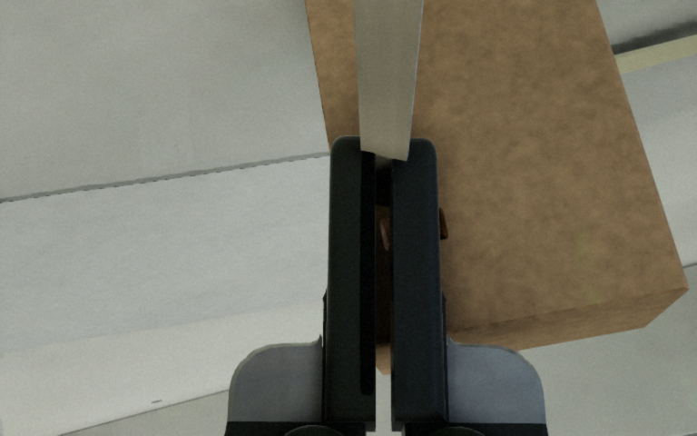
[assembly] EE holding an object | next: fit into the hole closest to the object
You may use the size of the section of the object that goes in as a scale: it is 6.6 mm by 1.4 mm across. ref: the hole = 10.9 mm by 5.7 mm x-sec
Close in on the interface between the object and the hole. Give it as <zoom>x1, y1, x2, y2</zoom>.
<zoom>270, 100, 470, 300</zoom>
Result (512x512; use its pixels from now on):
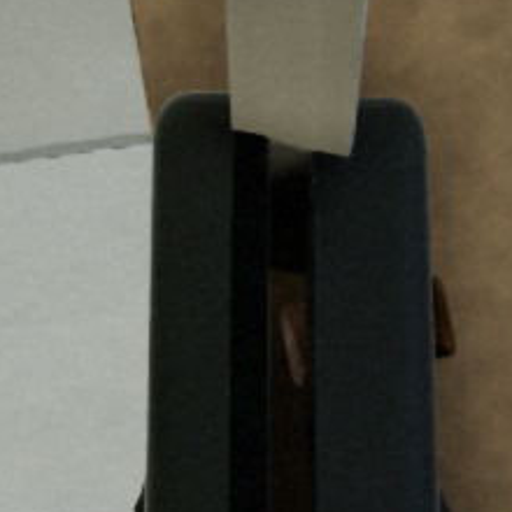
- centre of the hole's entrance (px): (367, 330)
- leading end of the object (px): (289, 263)
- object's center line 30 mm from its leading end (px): (295, 61)
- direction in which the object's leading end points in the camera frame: [0.03, 0.32, 0.95]
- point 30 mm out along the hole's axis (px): (328, 151)
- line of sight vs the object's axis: 20°
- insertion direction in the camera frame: [0.15, 0.32, 0.94]
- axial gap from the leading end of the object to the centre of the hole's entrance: 4.8 mm
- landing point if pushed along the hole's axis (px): (297, 288)
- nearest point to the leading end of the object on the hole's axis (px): (362, 307)
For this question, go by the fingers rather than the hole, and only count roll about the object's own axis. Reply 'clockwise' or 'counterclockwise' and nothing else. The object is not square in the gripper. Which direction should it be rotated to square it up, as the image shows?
counterclockwise
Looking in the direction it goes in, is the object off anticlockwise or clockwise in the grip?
clockwise
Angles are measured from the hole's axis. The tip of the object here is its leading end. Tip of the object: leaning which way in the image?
Left
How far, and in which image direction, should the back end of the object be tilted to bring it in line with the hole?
6° to the left
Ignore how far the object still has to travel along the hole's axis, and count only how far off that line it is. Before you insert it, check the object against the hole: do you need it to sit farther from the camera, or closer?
Closer
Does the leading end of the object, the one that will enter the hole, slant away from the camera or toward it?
away
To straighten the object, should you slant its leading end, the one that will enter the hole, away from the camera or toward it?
toward
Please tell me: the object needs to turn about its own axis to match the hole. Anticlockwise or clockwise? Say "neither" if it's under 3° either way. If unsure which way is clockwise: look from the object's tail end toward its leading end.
anticlockwise
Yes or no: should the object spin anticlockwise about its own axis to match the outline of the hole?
yes
